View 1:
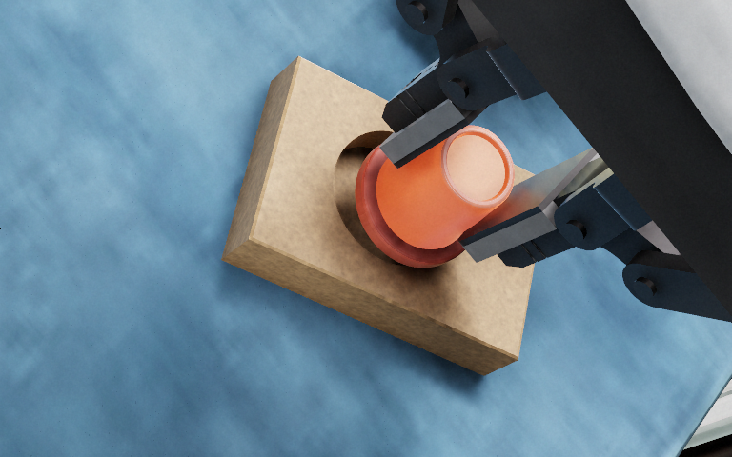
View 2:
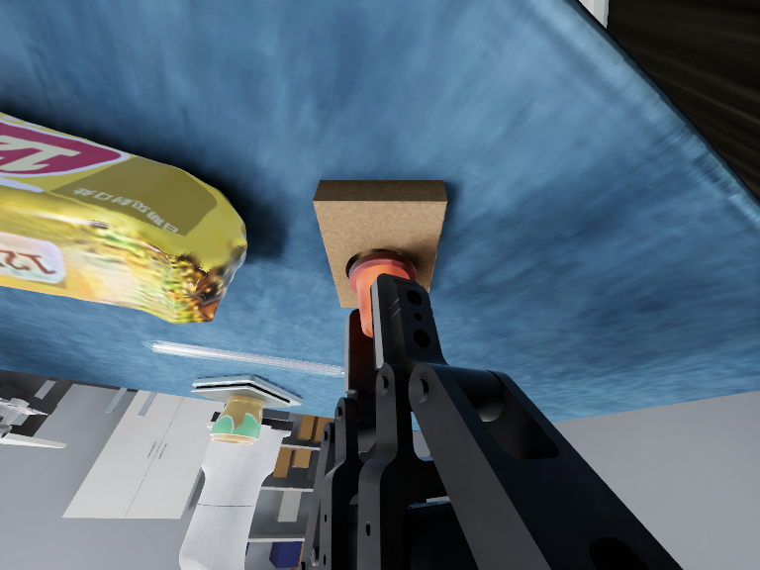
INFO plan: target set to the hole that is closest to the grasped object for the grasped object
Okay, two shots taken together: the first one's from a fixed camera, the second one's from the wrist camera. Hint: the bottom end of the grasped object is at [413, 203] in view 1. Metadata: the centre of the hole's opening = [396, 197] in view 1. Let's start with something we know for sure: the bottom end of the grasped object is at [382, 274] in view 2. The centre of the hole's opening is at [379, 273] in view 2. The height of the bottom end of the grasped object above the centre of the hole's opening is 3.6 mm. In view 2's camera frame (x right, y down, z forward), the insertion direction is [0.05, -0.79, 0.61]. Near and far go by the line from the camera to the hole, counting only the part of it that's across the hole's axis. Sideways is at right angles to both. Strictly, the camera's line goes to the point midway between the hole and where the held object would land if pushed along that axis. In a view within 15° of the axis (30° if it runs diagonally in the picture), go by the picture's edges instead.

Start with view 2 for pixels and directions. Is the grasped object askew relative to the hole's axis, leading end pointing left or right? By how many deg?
left, 5.0 deg
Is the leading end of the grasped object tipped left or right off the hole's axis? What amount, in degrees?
left, 5.0 deg
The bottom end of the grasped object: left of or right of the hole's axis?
right
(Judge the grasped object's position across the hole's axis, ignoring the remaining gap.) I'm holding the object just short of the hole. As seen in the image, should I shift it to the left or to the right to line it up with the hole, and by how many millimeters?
To the left, 1.4 mm
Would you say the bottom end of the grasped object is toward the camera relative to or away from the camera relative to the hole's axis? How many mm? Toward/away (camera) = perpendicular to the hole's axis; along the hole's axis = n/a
toward, 3.4 mm
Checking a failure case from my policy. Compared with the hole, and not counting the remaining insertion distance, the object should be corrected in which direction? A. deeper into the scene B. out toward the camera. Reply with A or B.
A
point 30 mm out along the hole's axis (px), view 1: [461, 152]
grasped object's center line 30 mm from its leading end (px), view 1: [476, 167]
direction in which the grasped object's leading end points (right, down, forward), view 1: [-0.46, 0.26, 0.85]
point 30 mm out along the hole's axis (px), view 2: [376, 324]
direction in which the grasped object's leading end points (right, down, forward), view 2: [-0.04, -0.80, 0.60]
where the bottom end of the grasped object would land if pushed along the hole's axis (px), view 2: [382, 269]
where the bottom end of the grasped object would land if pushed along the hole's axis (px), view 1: [406, 208]
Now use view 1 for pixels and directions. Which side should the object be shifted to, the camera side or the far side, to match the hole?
The camera side, 0.7 mm.
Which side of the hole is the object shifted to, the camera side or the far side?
The far side, 0.7 mm.
